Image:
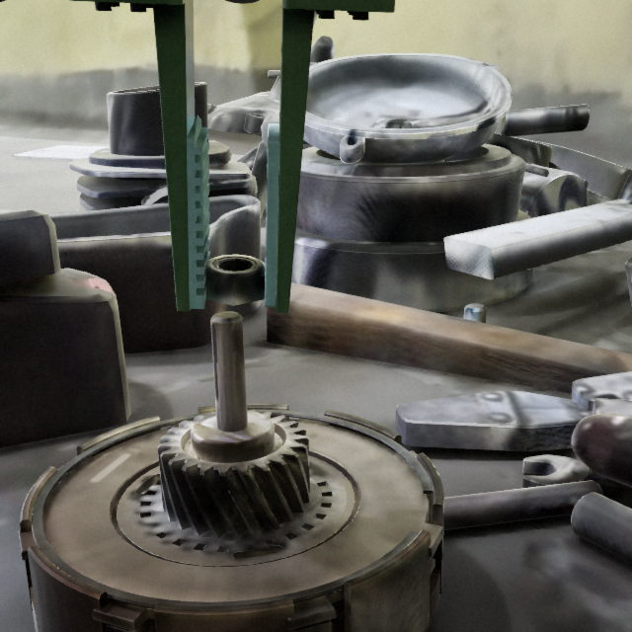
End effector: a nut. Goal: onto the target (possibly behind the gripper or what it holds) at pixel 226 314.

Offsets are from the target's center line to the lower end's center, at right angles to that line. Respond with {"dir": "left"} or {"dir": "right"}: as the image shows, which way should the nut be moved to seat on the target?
{"dir": "left"}
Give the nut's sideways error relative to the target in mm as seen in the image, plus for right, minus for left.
+2.7 mm
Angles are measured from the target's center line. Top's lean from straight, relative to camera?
6.6° toward the camera.
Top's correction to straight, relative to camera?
6.6° away from the camera.
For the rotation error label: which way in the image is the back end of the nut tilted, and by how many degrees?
Right, 2.7°
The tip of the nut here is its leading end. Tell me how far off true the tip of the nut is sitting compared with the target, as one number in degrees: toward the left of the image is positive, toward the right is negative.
2.7°
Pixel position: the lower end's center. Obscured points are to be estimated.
(234, 292)
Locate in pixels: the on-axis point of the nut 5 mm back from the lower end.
(234, 275)
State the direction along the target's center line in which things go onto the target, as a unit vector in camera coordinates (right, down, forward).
[0.02, 0.95, 0.30]
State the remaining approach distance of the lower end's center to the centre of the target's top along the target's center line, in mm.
6.9 mm
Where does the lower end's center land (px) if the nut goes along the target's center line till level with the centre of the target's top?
(235, 315)
